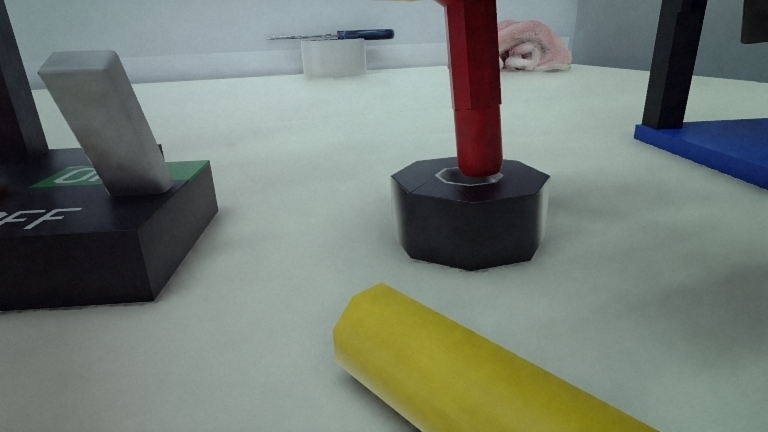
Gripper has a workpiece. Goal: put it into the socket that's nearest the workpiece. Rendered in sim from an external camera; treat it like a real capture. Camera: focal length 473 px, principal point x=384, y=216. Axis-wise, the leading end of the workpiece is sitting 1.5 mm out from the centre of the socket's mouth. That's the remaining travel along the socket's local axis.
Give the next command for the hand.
Tilt the workpiece's top 6.0° right and 5.0° toward the camera, pivoting on its lower end. Shift the workpiece 3.5 mm left and 3.0 mm away from the camera. Then slide it straight in.
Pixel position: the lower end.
x=480, y=173
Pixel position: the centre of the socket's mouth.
x=468, y=175
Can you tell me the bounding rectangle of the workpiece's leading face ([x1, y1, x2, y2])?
[460, 169, 501, 178]
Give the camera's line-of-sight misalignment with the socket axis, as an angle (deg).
73.1°
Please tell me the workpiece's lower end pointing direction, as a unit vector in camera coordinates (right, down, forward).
[0.12, 0.96, 0.27]
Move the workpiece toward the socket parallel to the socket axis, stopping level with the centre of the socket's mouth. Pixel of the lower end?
x=480, y=178
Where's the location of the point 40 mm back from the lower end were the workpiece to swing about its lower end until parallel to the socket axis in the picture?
x=487, y=26
